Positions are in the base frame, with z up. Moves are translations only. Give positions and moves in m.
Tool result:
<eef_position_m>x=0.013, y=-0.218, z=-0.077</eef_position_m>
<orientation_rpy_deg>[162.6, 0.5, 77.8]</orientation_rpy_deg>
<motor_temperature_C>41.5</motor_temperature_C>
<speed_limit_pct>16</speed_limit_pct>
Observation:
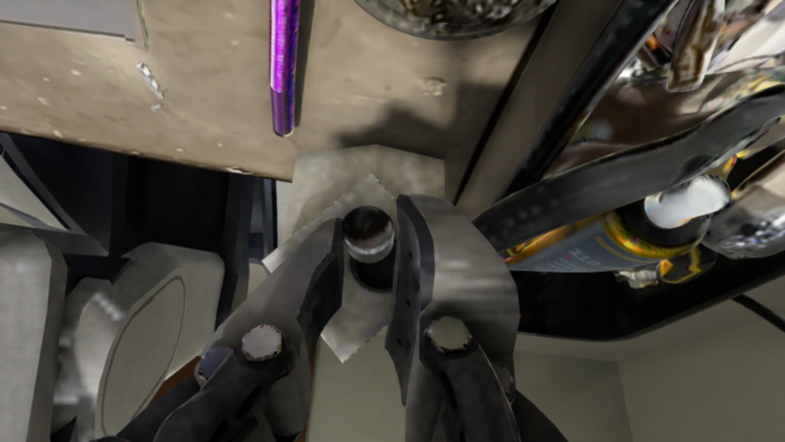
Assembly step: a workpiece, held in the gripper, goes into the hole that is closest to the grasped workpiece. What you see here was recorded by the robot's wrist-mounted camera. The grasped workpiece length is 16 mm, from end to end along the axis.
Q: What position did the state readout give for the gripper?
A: x=0.013, y=-0.218, z=-0.077
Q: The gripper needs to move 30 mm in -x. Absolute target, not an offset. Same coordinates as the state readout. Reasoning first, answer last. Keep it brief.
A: Now at x=0.013, y=-0.218, z=-0.077
Move by x=-0.030, y=0.000, z=0.000
x: 0.013 - 0.030 = -0.017
y: -0.218 + 0.000 = -0.218
z: -0.077 + 0.000 = -0.077
Answer: x=-0.017, y=-0.218, z=-0.077
